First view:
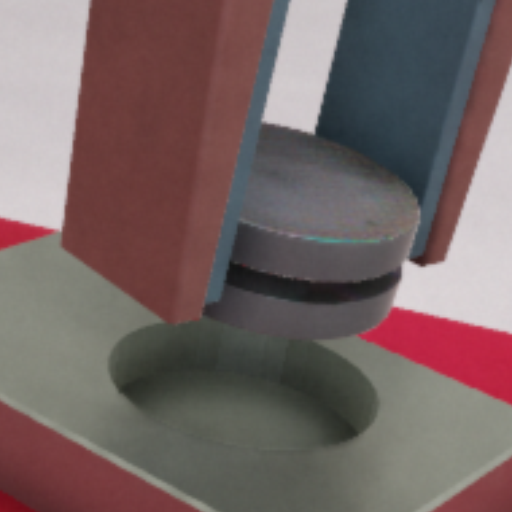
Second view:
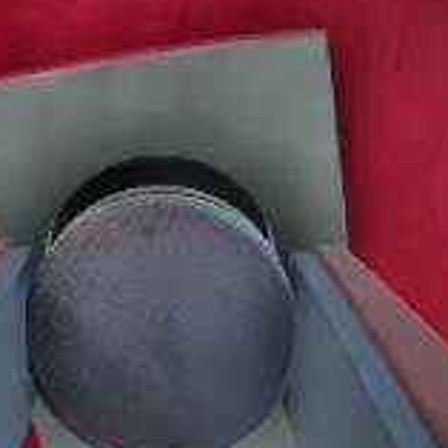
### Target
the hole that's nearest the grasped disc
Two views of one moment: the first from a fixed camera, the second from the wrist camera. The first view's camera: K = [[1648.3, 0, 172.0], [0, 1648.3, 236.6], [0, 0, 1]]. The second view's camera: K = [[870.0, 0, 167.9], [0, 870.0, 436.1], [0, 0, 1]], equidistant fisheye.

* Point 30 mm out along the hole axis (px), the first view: (284, 154)
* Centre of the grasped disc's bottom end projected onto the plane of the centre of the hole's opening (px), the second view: (160, 273)
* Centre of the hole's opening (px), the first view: (243, 379)
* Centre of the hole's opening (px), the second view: (160, 269)
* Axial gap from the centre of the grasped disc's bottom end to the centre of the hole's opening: 15 mm
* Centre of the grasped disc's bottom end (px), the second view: (161, 309)
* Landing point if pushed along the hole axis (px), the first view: (240, 377)
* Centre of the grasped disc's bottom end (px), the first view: (259, 270)
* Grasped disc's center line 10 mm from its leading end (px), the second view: (160, 332)

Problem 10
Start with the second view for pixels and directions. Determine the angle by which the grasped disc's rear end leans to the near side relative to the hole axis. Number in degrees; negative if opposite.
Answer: +6

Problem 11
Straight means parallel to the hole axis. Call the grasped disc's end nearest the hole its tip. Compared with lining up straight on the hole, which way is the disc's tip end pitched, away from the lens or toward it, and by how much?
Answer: Away from the lens, 6°

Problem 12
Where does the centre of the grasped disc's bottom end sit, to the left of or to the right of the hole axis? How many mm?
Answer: 0 mm

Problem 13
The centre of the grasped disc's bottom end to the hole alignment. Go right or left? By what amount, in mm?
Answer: 0 mm

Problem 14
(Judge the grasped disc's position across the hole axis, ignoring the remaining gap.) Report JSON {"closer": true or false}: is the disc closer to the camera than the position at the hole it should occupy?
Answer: {"closer": false}

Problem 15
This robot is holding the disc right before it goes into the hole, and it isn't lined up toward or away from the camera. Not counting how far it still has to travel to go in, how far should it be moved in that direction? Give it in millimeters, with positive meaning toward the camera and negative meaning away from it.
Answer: +1 mm
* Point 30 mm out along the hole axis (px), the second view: (162, 352)
